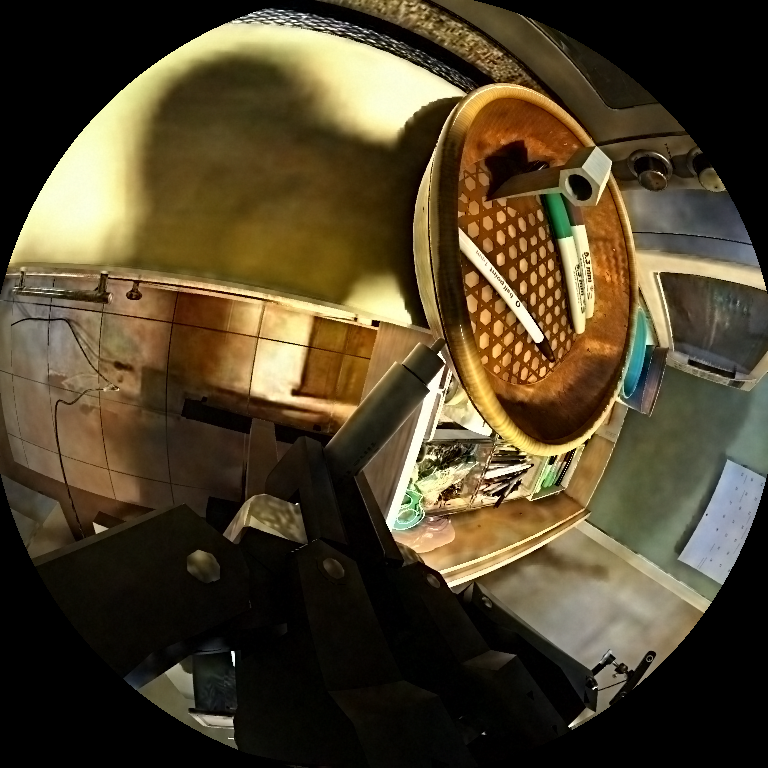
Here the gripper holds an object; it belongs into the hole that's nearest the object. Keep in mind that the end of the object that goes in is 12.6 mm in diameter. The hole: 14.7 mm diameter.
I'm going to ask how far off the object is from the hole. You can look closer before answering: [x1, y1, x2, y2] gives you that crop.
[298, 150, 768, 620]
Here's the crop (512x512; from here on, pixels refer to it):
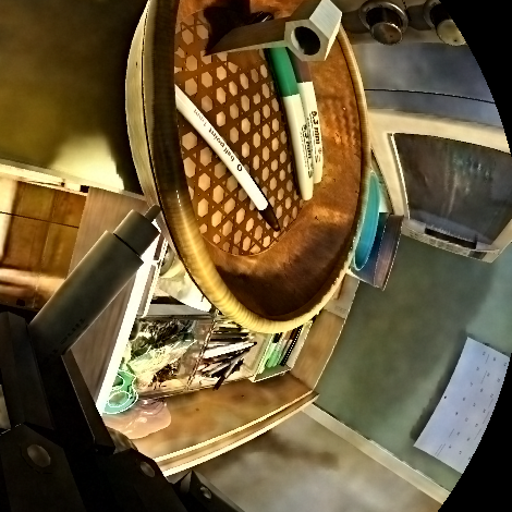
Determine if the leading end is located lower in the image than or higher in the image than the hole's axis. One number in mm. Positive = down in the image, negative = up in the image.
-3.8
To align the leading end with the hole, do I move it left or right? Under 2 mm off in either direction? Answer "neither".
Right
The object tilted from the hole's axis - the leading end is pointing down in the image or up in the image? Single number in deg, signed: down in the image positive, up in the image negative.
-5
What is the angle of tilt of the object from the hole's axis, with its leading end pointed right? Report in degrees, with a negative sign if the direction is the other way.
1
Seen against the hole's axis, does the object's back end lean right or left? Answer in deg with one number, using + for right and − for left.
-1
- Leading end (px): (159, 205)
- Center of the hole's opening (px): (305, 41)
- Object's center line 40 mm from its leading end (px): (55, 326)
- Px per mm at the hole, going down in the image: 1.7
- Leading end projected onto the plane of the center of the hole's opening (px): (298, 26)
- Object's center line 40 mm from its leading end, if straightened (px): (55, 331)
